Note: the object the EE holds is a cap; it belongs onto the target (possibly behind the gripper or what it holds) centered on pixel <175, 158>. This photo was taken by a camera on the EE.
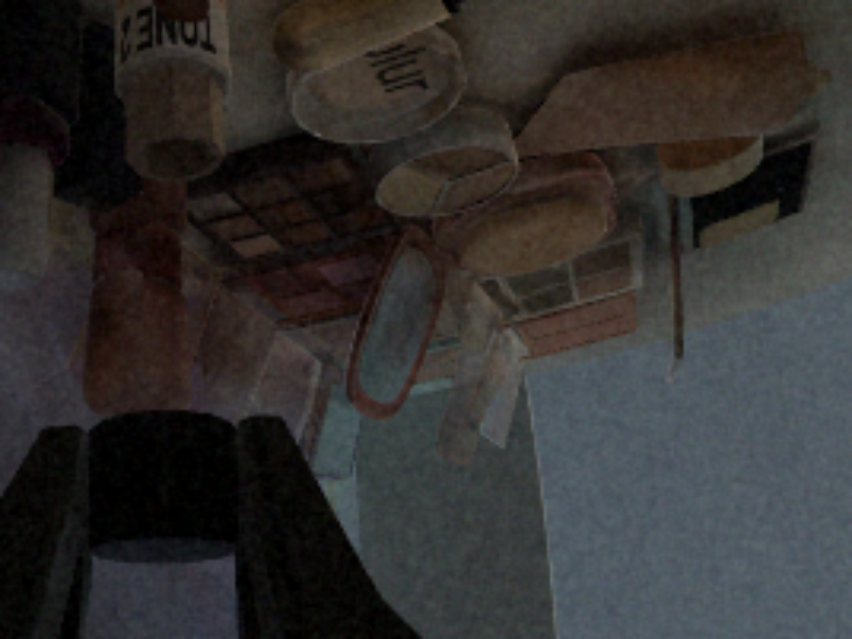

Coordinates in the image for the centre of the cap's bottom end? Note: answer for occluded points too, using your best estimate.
(162, 432)
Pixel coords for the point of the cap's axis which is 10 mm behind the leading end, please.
(163, 506)
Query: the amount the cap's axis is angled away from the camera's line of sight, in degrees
71.8
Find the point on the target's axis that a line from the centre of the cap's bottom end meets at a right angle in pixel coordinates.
(181, 436)
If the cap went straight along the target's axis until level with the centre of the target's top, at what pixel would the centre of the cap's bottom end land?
(159, 149)
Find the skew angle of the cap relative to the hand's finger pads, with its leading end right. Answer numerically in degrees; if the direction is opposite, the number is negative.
-0.2
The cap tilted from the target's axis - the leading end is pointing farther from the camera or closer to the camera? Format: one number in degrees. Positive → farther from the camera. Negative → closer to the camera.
5.7
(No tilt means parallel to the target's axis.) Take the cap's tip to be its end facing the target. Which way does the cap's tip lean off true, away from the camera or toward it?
Away
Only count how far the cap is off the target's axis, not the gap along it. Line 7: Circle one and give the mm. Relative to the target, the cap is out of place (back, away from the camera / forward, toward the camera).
Forward, toward the camera, 3 mm
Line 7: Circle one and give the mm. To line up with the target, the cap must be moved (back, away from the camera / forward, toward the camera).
Back, away from the camera, 3 mm
